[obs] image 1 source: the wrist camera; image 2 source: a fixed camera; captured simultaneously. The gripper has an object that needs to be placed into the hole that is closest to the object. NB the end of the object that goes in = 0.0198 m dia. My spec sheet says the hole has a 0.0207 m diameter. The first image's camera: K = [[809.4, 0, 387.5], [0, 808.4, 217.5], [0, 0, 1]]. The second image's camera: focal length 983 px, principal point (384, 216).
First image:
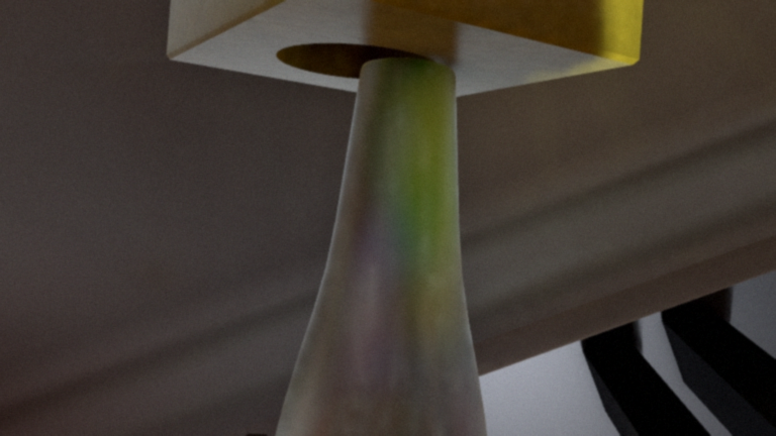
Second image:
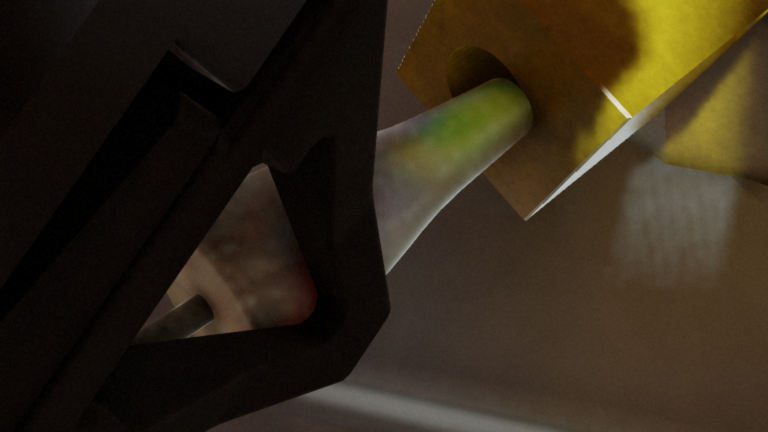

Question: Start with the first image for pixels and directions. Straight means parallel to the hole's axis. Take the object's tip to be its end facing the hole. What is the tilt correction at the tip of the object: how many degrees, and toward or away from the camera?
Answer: 3° toward the camera
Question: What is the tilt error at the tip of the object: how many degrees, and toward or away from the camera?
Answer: 3° away from the camera
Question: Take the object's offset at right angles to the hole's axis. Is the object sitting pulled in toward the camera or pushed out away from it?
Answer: Pulled in toward the camera, 1 mm.
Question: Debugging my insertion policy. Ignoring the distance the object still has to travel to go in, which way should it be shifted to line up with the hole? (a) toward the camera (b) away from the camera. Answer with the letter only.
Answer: b
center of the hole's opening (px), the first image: (358, 63)
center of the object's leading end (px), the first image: (408, 69)
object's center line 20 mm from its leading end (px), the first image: (397, 227)
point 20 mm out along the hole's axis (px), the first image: (347, 220)
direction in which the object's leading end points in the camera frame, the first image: [0.07, -0.99, 0.07]
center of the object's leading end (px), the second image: (509, 106)
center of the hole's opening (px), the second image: (485, 95)
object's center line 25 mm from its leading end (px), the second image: (413, 169)
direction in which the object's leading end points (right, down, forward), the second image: [0.73, -0.49, 0.48]
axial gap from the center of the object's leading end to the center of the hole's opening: 0 mm
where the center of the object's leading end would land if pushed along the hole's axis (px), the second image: (510, 105)
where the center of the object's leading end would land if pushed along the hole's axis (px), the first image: (408, 65)
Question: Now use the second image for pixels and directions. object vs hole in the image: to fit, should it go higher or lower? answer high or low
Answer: high
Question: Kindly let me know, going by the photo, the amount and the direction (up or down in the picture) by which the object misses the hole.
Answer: Down, 4 mm
